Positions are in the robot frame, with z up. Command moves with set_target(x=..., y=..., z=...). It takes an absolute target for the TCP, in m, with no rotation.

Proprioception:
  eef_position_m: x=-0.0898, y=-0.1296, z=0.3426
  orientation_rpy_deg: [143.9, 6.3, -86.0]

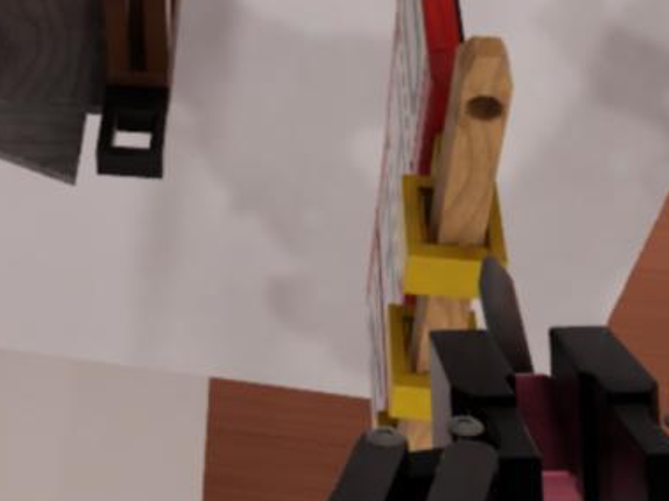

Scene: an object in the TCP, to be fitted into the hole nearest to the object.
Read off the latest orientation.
[143.9, 6.3, -86.0]
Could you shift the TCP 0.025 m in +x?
set_target(x=-0.0648, y=-0.1296, z=0.3426)
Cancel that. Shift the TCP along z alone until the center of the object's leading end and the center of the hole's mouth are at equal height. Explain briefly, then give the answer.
Now at x=-0.0898, y=-0.1296, z=0.3426
Move by x=0.0000, y=0.0000, z=-0.0353
x: -0.0898 + 0.0000 = -0.0898
y: -0.1296 + 0.0000 = -0.1296
z: 0.3426 - 0.0353 = 0.3073
So: set_target(x=-0.0898, y=-0.1296, z=0.3073)
